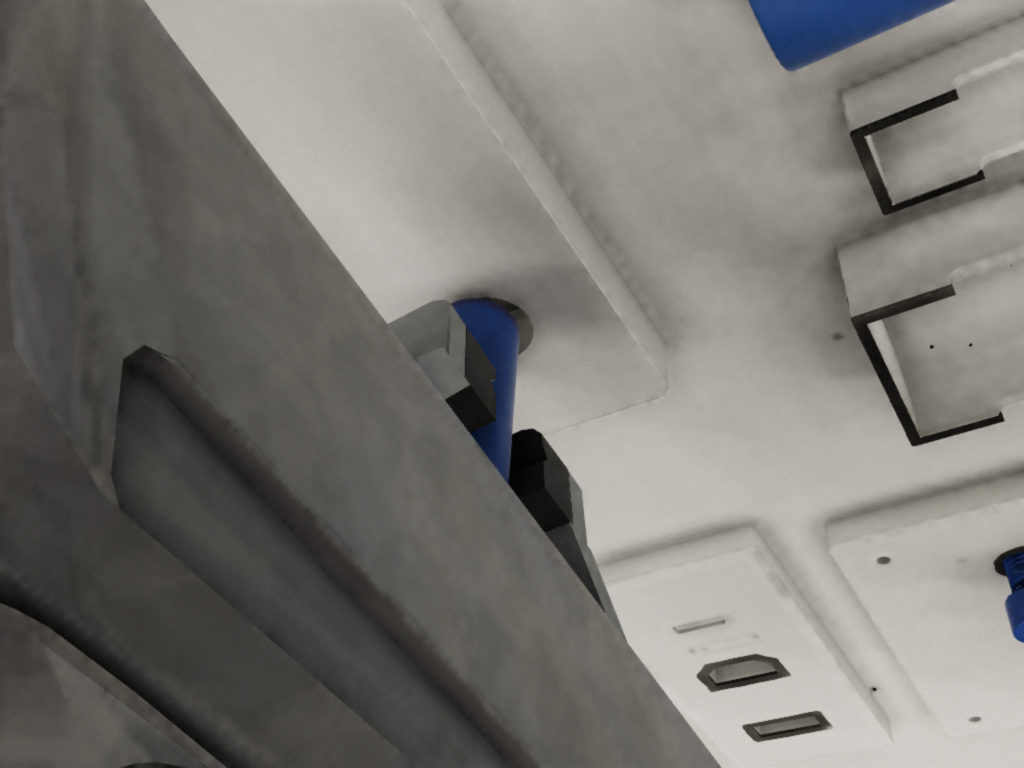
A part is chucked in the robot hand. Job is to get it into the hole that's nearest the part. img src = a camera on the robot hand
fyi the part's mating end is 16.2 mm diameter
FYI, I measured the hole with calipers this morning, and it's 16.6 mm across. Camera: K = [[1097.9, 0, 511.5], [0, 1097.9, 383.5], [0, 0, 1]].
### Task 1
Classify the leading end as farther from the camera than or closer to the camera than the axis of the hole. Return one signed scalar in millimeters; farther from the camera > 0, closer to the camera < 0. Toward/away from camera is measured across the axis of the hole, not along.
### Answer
-2
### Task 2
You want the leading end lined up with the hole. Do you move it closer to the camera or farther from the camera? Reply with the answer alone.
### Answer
Farther
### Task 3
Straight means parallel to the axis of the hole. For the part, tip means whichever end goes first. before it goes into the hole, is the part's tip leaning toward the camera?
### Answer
no
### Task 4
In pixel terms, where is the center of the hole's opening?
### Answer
(488, 330)
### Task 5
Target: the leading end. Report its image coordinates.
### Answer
(476, 331)
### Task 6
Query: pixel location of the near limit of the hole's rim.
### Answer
(492, 298)
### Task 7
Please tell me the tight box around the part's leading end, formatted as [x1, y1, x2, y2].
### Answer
[433, 296, 519, 365]
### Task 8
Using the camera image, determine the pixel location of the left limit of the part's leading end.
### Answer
(433, 326)
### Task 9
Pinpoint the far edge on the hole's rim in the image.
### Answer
(485, 361)
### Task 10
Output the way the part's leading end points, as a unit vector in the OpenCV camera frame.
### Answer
[0.05, -0.64, 0.77]
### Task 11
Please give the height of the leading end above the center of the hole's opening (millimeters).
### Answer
3 mm
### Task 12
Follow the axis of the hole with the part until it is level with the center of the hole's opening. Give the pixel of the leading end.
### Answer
(477, 321)
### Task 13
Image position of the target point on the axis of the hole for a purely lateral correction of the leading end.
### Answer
(487, 341)
